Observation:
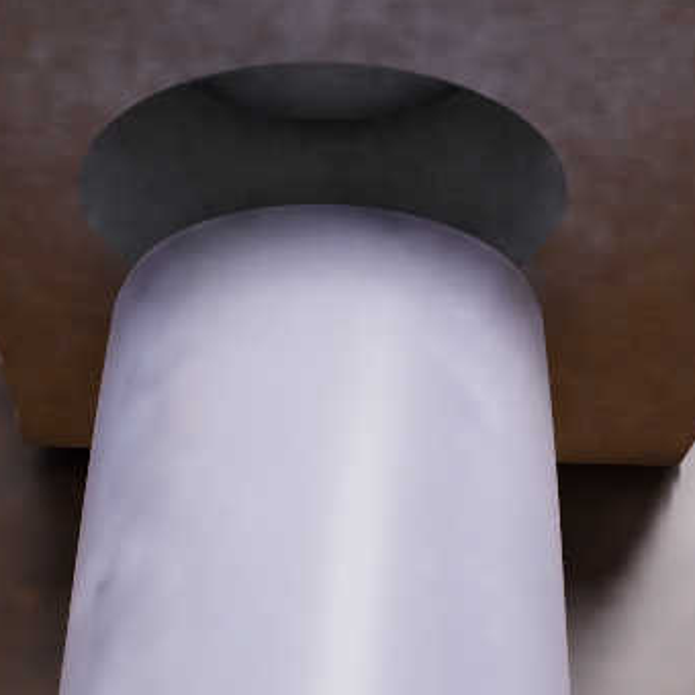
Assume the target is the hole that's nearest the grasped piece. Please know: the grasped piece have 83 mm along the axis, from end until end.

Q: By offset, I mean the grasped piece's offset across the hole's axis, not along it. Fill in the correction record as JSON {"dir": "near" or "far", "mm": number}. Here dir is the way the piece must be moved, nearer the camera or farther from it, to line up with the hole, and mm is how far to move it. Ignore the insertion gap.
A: {"dir": "near", "mm": 10.7}
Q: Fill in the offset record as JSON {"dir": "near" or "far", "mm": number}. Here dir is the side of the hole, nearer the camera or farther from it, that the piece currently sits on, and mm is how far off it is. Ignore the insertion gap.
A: {"dir": "far", "mm": 10.7}
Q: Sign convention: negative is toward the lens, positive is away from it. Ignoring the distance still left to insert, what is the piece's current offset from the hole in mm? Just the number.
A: 10.7
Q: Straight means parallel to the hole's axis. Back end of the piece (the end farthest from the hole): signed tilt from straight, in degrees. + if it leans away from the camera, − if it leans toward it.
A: -3°
